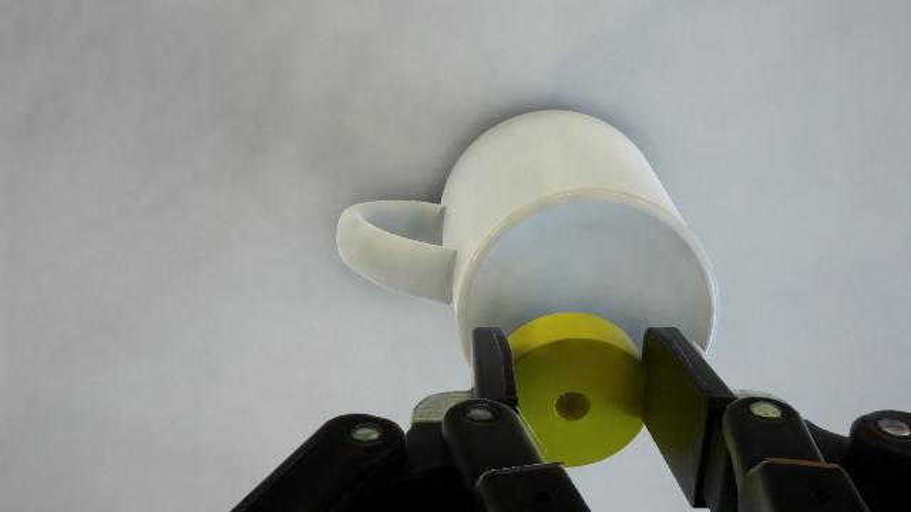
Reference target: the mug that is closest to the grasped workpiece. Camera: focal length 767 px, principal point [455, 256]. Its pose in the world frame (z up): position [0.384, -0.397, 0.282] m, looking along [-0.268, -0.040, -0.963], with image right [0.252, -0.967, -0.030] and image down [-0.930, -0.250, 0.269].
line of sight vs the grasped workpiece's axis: 37°
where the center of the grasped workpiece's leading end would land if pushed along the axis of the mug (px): [560, 360]
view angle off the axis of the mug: 22°
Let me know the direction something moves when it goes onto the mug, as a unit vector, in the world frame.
[0.00, 0.00, -1.00]
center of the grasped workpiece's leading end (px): [564, 377]
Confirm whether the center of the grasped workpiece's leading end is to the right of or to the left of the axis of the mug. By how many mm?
left, 9.6 mm
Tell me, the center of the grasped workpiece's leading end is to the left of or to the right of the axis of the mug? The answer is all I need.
left
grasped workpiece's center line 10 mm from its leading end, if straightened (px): [569, 396]
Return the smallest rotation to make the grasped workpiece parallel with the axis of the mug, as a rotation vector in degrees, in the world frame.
[-6, 10, 0]
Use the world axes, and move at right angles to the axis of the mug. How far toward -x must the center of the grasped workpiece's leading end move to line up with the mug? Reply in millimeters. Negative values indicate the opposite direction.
-12.7
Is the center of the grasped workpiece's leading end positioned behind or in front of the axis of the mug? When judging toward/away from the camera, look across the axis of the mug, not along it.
behind
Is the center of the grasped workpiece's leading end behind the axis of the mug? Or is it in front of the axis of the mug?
behind
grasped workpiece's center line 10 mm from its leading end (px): [571, 403]
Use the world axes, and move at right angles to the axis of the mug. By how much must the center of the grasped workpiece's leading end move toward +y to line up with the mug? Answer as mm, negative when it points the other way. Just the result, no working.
-3.2
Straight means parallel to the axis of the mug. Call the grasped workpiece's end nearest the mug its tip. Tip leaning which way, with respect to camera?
Toward the camera.
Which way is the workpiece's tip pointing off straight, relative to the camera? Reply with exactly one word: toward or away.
toward
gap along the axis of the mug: 10.0 mm
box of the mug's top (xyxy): [480, 213, 695, 414]
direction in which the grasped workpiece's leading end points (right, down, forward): [-0.03, -0.45, 0.89]
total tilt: 11°
